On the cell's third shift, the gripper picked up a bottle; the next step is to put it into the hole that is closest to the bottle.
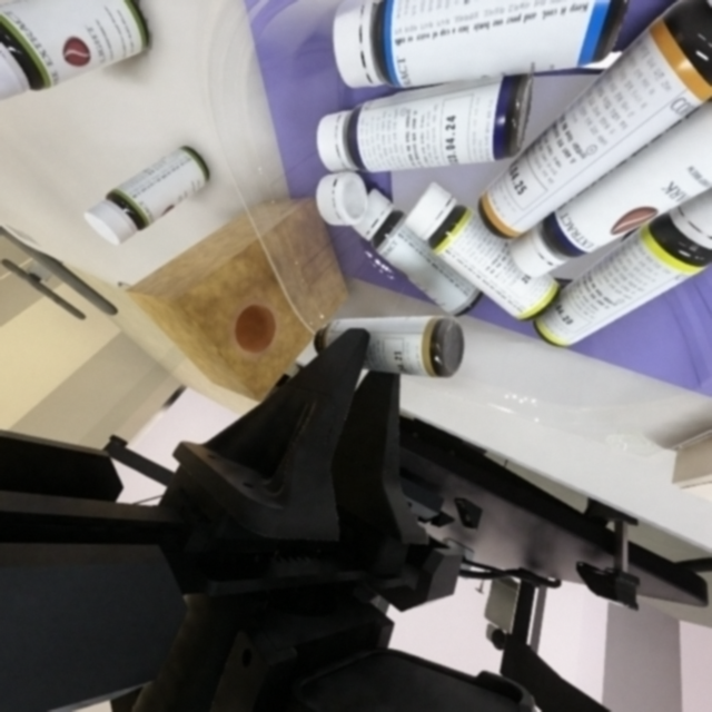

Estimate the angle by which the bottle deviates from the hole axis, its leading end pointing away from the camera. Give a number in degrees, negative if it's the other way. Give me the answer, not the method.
11
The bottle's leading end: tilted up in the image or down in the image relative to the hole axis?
Down
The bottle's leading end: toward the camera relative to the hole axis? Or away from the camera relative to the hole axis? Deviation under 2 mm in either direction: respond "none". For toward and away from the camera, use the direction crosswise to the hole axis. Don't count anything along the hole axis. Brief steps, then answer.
Leading end at (325, 342), hole at (256, 329)
Gap along the axis ≈ 35.5 mm
Pushed straight in, it lands at (277, 331)
Its miss has a component of 21.2 px away from the camera
Scale that way ≈ 1.38 px/mm
Offset = 21.2 / 1.38 = 15.4 mm
Final answer: Away
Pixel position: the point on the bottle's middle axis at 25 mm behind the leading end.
(361, 343)
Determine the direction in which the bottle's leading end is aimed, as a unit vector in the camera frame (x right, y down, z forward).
[-0.75, -0.06, 0.66]
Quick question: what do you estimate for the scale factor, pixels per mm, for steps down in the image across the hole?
1.8
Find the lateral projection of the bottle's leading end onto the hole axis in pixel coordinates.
(305, 340)
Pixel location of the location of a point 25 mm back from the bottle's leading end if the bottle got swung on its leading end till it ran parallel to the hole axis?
(365, 351)
